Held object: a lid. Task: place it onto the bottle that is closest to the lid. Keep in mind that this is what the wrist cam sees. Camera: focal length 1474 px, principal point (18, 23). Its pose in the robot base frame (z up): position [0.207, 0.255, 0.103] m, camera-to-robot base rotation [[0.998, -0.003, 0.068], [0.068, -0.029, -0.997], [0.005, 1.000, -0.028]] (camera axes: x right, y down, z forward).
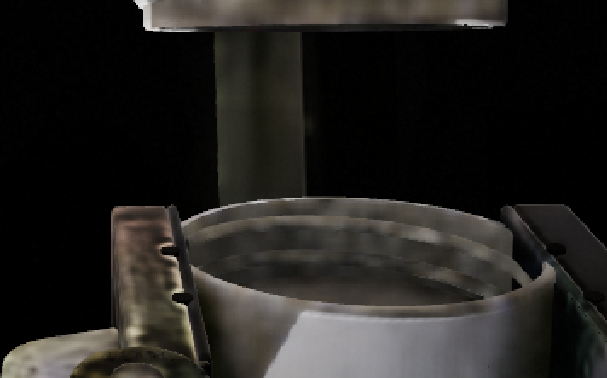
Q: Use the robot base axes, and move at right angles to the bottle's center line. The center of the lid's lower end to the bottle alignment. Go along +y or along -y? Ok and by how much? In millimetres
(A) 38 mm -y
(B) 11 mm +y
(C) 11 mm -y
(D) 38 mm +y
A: B

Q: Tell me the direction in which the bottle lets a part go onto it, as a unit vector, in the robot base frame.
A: [0.00, 0.00, -1.00]

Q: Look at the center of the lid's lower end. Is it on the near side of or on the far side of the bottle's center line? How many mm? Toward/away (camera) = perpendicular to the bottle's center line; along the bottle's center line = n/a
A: Hard to tell from this view: probably between 9 mm to the far side and 36 mm to the far side. A closer look or another angle would help.

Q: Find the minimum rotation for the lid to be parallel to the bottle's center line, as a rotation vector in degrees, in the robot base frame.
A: [-10, -1, 0]

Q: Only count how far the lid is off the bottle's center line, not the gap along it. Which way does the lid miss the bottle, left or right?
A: right

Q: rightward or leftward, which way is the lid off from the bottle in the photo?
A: rightward

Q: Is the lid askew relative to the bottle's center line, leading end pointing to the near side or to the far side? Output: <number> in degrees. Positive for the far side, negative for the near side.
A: -10

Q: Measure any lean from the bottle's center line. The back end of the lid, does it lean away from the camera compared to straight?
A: Yes

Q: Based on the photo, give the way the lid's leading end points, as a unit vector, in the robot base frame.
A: [-0.02, 0.17, -0.98]

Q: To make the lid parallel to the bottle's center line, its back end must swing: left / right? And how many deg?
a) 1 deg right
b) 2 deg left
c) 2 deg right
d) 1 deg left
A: c

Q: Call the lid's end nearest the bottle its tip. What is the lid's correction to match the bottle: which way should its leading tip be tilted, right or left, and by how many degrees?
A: Left, 2 degrees
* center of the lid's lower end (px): (355, 246)
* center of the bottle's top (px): (321, 28)
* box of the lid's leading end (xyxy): [165, 196, 556, 310]
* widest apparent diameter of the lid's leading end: 393 px
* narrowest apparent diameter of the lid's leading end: 112 px
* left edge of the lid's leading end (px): (165, 236)
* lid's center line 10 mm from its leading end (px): (353, 337)
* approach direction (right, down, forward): [-0.01, -1.00, 0.03]
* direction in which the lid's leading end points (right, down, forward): [-0.01, -0.99, -0.15]
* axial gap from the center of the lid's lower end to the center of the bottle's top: 23 mm
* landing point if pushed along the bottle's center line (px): (352, 30)
